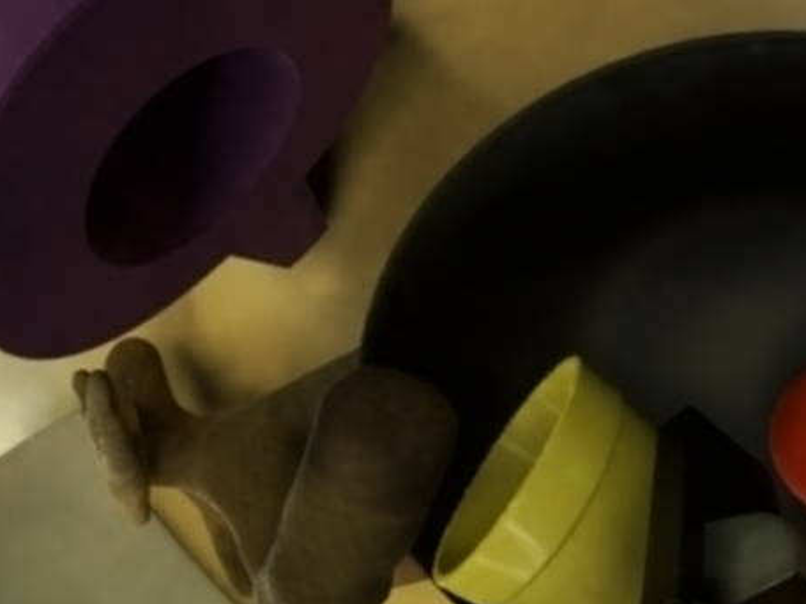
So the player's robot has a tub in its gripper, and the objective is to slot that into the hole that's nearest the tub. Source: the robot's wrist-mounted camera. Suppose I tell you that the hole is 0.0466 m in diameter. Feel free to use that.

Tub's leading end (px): [501, 465]
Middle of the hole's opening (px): [198, 163]
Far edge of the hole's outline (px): [235, 203]
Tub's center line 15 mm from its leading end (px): [574, 510]
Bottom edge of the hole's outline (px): [106, 267]
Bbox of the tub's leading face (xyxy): [432, 354, 579, 582]
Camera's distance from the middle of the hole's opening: 9.9 cm
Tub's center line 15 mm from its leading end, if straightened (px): [564, 520]
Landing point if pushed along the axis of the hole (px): [201, 169]
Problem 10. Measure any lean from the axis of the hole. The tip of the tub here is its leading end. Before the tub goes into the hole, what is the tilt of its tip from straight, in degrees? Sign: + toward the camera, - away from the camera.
-5°
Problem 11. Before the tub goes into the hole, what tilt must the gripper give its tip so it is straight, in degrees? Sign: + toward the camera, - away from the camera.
+5°
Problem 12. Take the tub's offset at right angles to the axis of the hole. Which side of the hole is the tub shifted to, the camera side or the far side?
The far side, 2.3 mm.
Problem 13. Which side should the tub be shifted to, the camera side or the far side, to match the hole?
The camera side, 2.3 mm.
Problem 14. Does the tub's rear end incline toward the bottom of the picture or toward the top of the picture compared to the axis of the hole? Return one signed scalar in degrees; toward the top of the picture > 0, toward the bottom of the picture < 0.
10
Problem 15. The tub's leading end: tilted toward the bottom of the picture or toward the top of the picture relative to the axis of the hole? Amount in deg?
Down, 10°
